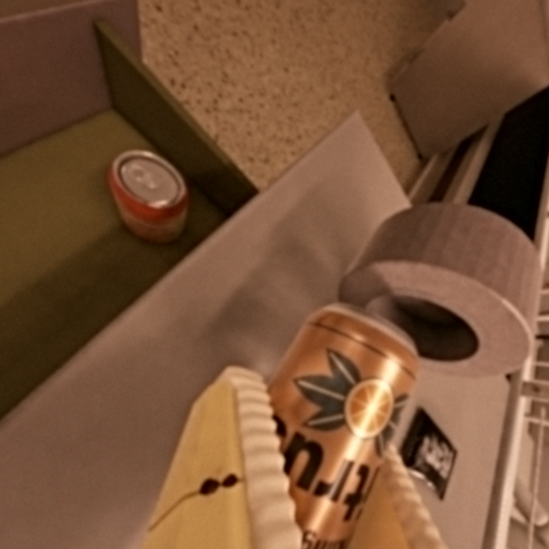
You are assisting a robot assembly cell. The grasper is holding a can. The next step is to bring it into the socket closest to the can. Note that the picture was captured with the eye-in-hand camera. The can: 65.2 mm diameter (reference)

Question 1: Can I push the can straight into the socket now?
No. Tilt the can's rear end 9 deg towards the camera, pivoting on its leading end. Move the can 24 mm right and 7 mm away from the camera. Then push it straight in.
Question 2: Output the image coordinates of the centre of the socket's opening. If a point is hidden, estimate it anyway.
(416, 332)
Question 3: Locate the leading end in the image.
(370, 329)
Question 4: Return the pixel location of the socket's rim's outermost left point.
(366, 310)
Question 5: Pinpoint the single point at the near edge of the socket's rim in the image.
(436, 303)
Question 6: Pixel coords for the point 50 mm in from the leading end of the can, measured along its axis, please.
(326, 415)
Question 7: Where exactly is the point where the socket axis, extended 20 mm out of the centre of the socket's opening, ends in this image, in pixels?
(404, 361)
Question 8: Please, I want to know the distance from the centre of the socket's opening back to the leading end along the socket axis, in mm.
14 mm
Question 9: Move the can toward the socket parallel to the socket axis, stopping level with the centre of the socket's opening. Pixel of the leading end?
(380, 310)
